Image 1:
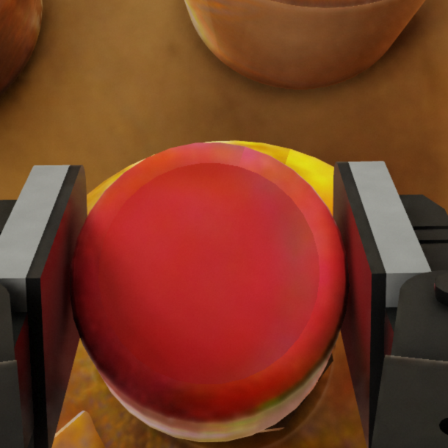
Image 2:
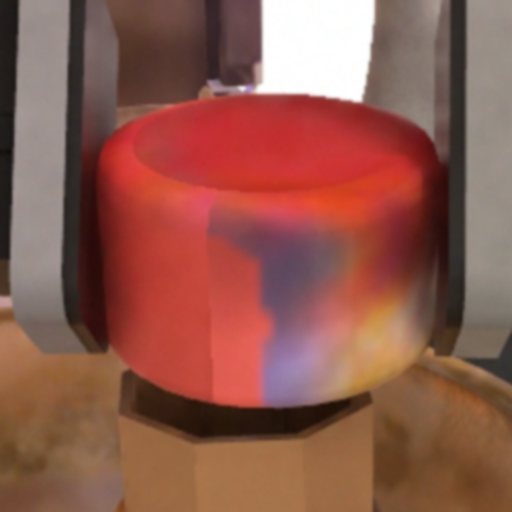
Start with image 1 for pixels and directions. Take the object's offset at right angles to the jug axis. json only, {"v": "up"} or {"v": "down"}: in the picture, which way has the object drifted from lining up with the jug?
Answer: {"v": "up"}
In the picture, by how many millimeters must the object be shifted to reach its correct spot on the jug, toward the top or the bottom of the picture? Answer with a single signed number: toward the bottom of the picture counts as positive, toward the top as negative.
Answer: +2.2 mm
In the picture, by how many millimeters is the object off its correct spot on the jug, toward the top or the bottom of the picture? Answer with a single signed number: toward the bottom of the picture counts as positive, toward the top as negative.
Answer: -2.2 mm
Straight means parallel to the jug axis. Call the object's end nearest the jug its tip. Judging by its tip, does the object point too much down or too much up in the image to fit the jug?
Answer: down
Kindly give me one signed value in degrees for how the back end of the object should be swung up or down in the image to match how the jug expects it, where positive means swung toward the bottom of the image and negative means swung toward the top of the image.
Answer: +6°
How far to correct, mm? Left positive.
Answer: -3.4 mm
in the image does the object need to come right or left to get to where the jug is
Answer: right
